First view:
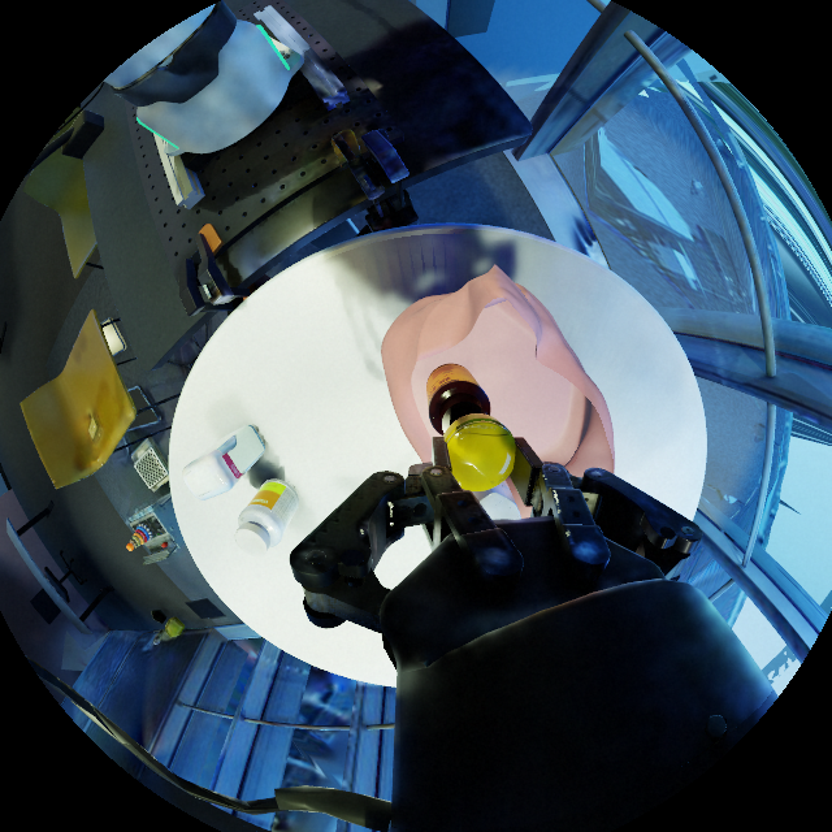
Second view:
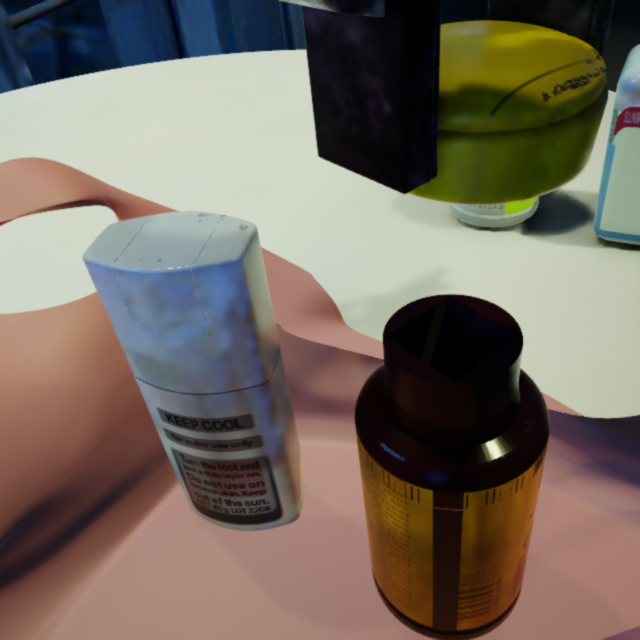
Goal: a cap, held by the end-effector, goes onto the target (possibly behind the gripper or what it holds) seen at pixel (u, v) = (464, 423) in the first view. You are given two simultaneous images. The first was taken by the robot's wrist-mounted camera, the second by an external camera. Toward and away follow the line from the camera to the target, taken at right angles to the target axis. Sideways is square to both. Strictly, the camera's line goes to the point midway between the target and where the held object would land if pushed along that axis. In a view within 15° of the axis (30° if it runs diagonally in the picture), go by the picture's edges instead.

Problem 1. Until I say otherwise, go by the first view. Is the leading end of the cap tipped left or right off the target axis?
Left

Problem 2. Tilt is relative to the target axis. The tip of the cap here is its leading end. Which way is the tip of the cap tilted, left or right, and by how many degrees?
Left, 3 degrees

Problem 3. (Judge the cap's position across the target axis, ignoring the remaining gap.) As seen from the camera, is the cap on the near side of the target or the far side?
near

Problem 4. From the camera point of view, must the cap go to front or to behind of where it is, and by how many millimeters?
To behind, 3.2 mm

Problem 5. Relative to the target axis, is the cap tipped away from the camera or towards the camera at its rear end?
Towards

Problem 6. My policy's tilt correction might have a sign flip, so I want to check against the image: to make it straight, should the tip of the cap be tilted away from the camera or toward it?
The tip should be tilted toward the camera.

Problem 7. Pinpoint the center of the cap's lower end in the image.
x=475, y=448

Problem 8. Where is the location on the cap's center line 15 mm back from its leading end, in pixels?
x=481, y=459

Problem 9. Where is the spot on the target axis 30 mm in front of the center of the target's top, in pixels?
x=471, y=441

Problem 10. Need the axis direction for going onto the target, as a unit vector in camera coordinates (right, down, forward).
[0.01, -0.34, 0.94]

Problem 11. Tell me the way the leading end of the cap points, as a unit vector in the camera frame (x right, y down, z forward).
[-0.01, -0.27, 0.96]

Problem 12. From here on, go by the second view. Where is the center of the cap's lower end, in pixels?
x=472, y=143

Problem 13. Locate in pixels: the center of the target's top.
x=451, y=335

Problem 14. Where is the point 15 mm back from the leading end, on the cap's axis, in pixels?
x=479, y=58

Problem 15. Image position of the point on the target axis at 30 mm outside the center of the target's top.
x=454, y=222

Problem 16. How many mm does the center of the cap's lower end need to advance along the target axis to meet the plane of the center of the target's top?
47.6 mm

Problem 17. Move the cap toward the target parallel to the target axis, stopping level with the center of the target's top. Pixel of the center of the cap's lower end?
x=463, y=341

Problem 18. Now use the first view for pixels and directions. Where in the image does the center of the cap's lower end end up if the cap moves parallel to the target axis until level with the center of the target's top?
x=464, y=418
